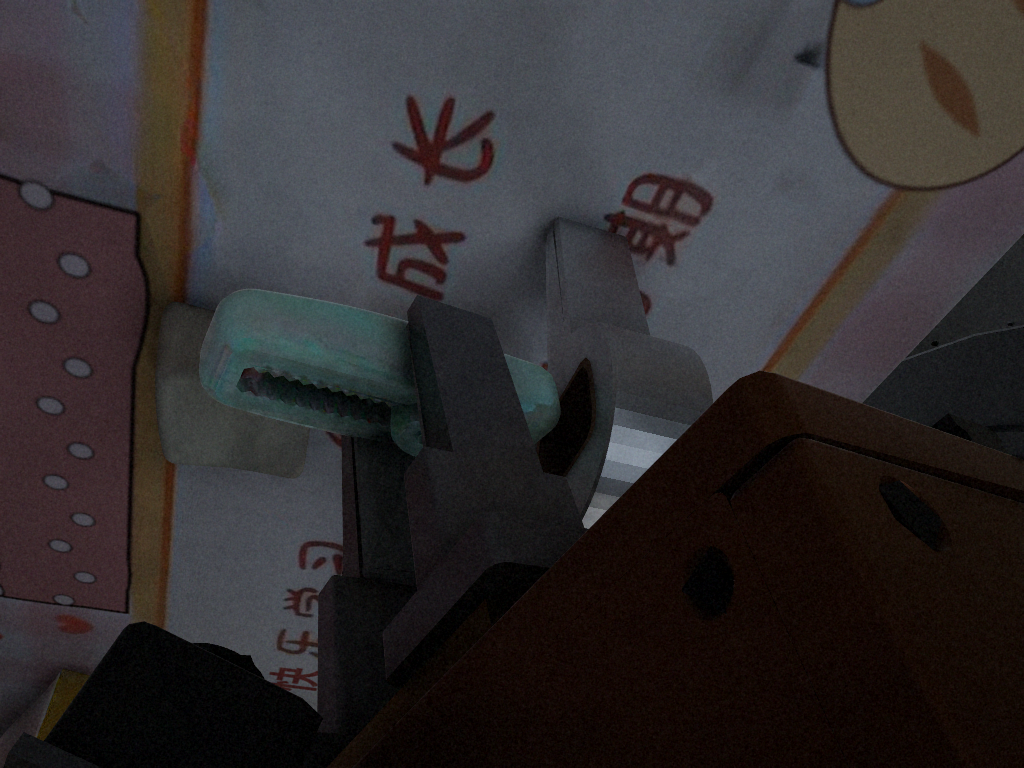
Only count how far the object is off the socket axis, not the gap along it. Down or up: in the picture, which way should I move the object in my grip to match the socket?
down
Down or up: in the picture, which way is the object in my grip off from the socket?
up
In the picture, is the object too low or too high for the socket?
It's too high in the picture.
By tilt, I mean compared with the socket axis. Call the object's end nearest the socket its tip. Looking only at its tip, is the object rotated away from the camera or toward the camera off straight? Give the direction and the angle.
Away from the camera, 13°
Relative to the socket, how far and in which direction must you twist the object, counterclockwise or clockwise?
Twist it 7° counterclockwise.
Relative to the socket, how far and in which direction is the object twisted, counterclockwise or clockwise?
It's twisted 7° clockwise.
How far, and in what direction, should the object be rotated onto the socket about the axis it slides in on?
7 degrees counterclockwise
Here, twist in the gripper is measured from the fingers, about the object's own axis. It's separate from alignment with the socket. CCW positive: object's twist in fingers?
-11°
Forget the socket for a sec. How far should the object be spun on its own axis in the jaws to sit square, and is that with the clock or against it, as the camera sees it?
11 degrees against the clock
